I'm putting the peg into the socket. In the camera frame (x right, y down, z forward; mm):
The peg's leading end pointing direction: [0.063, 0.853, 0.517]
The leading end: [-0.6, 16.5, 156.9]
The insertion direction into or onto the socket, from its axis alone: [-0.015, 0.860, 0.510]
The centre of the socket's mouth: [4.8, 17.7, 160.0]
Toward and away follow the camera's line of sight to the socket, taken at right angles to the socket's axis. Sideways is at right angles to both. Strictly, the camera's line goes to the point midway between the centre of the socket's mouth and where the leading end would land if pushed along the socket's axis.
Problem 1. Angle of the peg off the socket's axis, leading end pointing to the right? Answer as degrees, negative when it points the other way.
4

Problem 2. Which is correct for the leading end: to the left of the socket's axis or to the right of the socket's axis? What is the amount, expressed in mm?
5.4 mm left

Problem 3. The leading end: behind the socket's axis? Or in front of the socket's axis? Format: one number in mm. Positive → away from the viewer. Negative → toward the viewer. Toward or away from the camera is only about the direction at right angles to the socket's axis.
-2.2

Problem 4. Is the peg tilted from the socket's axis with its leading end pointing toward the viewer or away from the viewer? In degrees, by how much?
1° away
